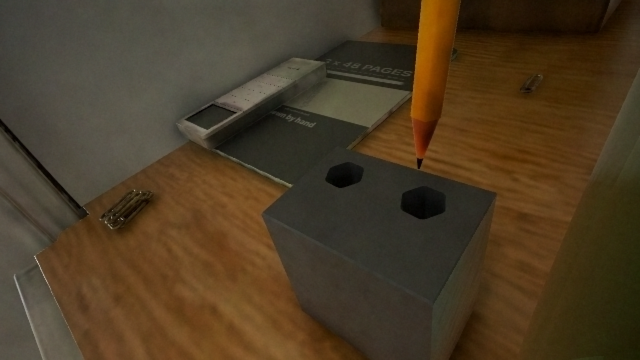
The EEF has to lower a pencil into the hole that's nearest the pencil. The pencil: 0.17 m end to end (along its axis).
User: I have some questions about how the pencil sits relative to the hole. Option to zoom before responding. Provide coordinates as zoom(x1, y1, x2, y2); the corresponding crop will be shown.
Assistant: zoom(320, 70, 510, 260)
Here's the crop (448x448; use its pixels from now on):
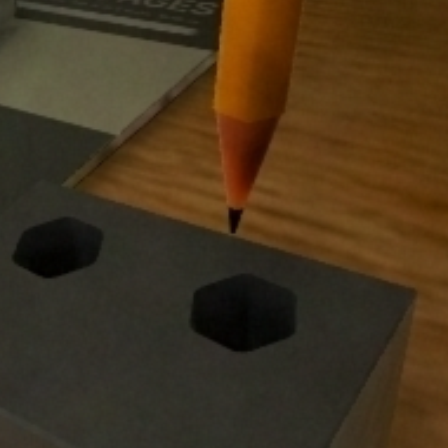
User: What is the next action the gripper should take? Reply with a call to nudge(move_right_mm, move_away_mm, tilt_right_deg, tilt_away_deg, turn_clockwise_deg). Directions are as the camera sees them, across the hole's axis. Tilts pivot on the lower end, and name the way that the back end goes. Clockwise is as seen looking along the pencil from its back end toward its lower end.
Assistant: nudge(1.2, -3.0, -5, 1, 0)
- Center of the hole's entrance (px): (243,311)
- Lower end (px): (232,232)
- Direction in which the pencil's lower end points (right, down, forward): [0.10, 0.75, 0.66]
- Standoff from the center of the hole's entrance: 9 mm
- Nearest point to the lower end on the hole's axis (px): (243,249)
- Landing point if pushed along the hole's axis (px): (233,293)
